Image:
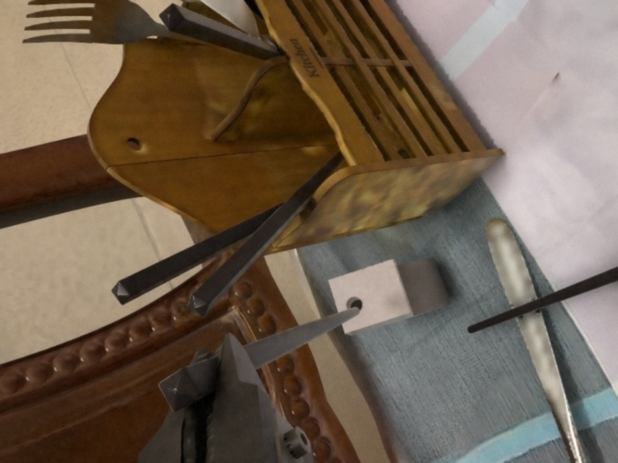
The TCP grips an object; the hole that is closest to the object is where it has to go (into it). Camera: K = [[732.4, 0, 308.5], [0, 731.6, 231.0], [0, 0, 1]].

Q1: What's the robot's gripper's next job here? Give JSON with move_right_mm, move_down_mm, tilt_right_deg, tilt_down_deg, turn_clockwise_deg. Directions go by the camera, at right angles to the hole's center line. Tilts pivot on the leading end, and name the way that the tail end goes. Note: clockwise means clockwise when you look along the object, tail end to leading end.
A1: {"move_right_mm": -3.9, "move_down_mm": -5.4, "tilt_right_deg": 2, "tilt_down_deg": -8, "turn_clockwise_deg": 0}

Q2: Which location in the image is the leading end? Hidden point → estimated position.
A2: (355, 311)

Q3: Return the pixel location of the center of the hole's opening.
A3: (354, 304)

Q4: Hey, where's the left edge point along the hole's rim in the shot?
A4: (346, 304)

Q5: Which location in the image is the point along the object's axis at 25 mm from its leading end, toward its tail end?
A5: (348, 314)

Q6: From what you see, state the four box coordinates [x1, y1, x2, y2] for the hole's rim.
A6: [346, 296, 362, 312]

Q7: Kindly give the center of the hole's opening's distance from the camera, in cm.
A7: 41.7 cm

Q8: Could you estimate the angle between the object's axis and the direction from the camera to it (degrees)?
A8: 10

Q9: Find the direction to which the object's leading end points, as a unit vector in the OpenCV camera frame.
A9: [0.21, 0.04, 0.98]

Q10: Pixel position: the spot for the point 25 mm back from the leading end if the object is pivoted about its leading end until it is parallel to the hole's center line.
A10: (350, 307)

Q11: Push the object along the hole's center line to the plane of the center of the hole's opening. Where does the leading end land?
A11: (361, 314)
